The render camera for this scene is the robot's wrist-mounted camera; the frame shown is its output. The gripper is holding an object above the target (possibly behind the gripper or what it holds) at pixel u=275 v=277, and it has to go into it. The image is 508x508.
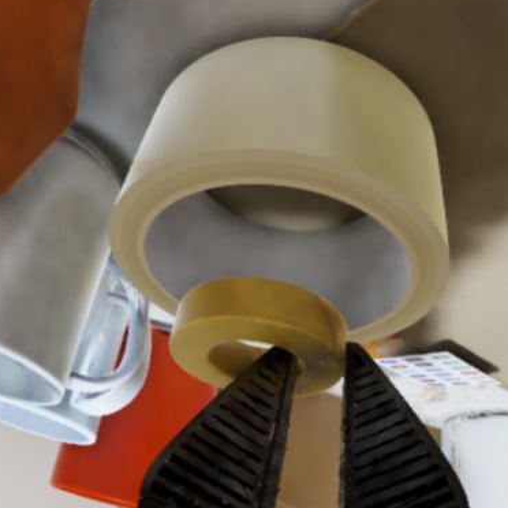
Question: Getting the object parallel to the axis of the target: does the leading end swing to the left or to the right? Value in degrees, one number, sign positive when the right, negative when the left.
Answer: 0
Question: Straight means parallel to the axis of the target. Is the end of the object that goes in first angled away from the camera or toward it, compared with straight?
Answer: away
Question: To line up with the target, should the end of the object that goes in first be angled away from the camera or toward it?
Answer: toward
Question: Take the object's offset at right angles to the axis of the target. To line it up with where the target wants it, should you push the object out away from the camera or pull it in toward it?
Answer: Pull in
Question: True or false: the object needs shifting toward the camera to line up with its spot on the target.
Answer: True
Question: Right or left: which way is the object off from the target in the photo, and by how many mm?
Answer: Left, 1.6 mm
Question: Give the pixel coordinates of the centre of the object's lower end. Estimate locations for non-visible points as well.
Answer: (262,325)
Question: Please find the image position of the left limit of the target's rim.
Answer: (144,257)
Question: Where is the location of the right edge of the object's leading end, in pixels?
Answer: (345,338)
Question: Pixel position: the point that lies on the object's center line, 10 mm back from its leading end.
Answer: (256,358)
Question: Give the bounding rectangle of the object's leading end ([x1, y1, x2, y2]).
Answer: [178, 275, 347, 363]
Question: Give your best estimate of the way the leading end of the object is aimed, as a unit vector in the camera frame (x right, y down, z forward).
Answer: [0.13, -0.79, 0.59]
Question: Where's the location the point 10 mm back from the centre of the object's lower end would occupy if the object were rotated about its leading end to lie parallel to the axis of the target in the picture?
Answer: (256,359)
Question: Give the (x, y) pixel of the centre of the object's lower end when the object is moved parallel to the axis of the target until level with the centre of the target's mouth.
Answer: (268,284)
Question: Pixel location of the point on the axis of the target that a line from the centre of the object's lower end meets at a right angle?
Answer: (268,319)
